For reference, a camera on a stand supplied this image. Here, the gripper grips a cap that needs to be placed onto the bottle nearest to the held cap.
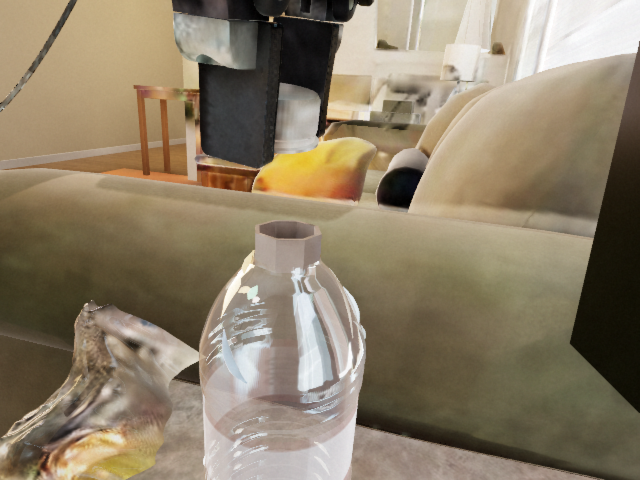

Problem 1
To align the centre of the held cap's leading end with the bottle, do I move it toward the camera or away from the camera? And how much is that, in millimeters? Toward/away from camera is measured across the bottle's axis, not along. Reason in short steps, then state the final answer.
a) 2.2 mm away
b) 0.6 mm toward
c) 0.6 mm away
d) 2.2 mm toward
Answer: Leading end at [272, 138], bottle at [288, 229]
Gap along the axis ≈ 30.7 mm
Pushed straight on, it lands at [270, 226]
Its miss has a component of 1.9 px away from the camera
Scale that way ≈ 0.85 px/mm
Offset = 1.9 / 0.85 = 2.2 mm
Answer: d

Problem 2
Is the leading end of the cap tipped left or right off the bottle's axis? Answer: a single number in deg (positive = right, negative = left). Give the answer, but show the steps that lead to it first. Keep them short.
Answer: Leading end at [272, 138]
10 mm back along its center line: [274, 108]
If it were straight, that would be at [273, 107]
The difference has a component of 1.4 px right
At about 3.13 px/mm, that's 1.4 / 3.13 = 0.4 mm
Its top leans asin(0.4 / 10) = 2° that way, so its leading end points left
Answer: -2

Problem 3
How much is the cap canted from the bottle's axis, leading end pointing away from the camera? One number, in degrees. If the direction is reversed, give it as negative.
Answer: 11

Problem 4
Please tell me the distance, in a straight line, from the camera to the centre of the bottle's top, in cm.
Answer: 14.5 cm

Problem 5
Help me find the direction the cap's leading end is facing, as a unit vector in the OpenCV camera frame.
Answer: [-0.12, 0.86, 0.50]
